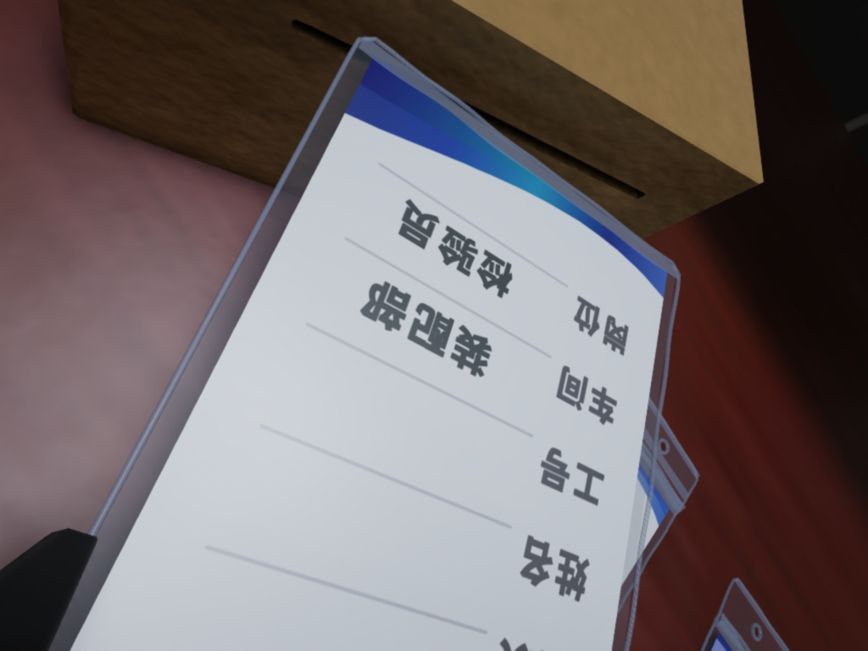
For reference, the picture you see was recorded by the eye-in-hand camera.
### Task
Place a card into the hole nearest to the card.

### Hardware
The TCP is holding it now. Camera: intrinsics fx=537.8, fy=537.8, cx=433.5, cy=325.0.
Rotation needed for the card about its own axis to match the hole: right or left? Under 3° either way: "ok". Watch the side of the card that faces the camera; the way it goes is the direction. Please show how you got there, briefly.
Across its leading end, its midline runs from (368, 33) to (676, 264)
Matched to the hole, that would run from (367, 35) to (678, 263)
So it's rolled about 1° right
=> ok
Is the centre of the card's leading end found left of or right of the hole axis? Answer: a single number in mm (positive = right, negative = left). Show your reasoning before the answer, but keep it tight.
Leading end at (544, 165), hole at (496, 123)
Gap along the axis ≈ 7.5 mm
Pushed straight in, it lands at (545, 128)
Its miss has a component of 49.3 px right
Scale that way ≈ 5.86 px/mm
Offset = 49.3 / 5.86 = 8.4 mm
=> 8.4
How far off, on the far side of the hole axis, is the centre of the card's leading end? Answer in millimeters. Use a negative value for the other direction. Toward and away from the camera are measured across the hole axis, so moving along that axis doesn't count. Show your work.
Leading end at (544, 165), hole at (496, 123)
Gap along the axis ≈ 7.5 mm
Pushed straight in, it lands at (545, 128)
Its miss has a component of 4.3 px away from the camera
Scale that way ≈ 3.99 px/mm
Offset = 4.3 / 3.99 = 1.1 mm
=> 1.1
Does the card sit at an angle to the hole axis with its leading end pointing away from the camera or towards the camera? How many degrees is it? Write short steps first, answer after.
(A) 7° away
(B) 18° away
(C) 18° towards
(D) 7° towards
If it were straight, the card would be seen about 54° from end-on
It's seen about 47° from end-on
Its back end leans 54 - 47 = 7° towards the camera, so its leading end points away from the camera
=> A
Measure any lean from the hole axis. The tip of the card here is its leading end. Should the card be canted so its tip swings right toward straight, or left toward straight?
Left
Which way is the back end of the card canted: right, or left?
It's canted left.
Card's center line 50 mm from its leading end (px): (462, 451)
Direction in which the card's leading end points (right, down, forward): [0.29, -0.87, 0.40]
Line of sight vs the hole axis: 50°
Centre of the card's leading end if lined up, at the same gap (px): (493, 160)
